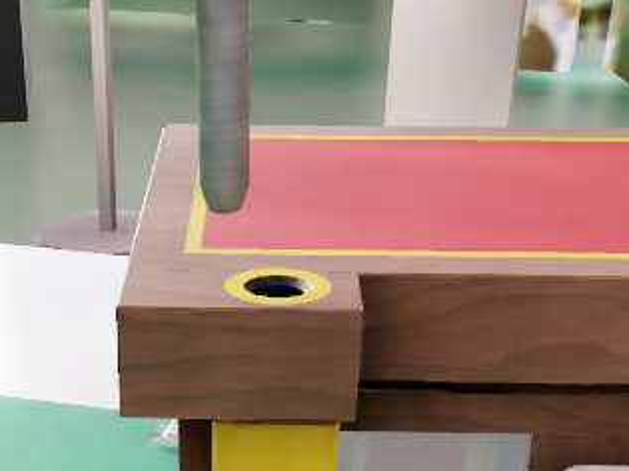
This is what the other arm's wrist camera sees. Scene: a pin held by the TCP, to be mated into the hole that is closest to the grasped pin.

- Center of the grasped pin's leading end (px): (224, 210)
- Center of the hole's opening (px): (277, 285)
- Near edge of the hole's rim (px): (277, 296)
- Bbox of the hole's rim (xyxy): [247, 276, 307, 296]
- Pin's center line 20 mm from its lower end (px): (223, 22)
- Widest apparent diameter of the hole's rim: 60 px
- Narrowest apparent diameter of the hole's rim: 20 px
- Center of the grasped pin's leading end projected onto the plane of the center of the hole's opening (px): (224, 278)
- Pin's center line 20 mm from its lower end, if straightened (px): (226, 22)
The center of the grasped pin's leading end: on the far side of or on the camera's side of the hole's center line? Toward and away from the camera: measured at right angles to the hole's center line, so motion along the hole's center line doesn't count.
Far side
